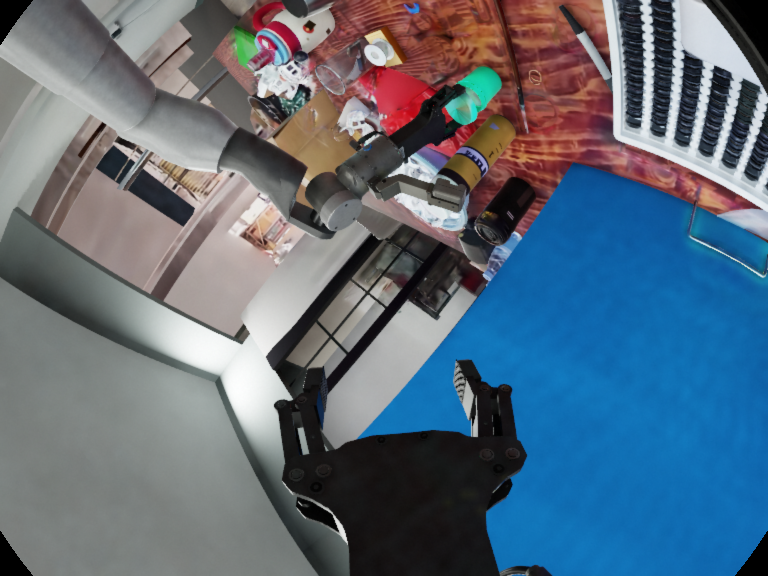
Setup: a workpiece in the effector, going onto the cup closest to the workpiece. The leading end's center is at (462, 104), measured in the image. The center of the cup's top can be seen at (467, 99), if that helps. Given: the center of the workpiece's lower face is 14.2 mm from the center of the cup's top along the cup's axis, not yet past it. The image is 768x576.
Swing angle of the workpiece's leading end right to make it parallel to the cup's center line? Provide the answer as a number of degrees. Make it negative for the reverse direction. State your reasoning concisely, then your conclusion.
Leading end at (462, 104)
10 mm back along its center line: (458, 107)
If it were straight, that would be at (459, 107)
The difference has a component of 1.2 px left
At about 0.61 px/mm, that's 1.2 / 0.61 = 2.0 mm
Its tail end leans asin(2.0 / 10) = 12° that way, so its leading end points right
Answer: -12

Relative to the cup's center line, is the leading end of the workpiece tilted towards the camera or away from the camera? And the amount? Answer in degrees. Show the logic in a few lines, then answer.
If it were straight, the workpiece would be seen about 51° from end-on
It's seen about 58° from end-on
Its tail end leans 58 - 51 = 7° away from the camera, so its leading end points towards the camera
Answer: Towards, 7 degrees
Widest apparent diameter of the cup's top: 35 px
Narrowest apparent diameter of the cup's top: 22 px
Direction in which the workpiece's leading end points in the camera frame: [0.79, -0.61, 0.00]
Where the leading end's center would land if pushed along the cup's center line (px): (467, 100)
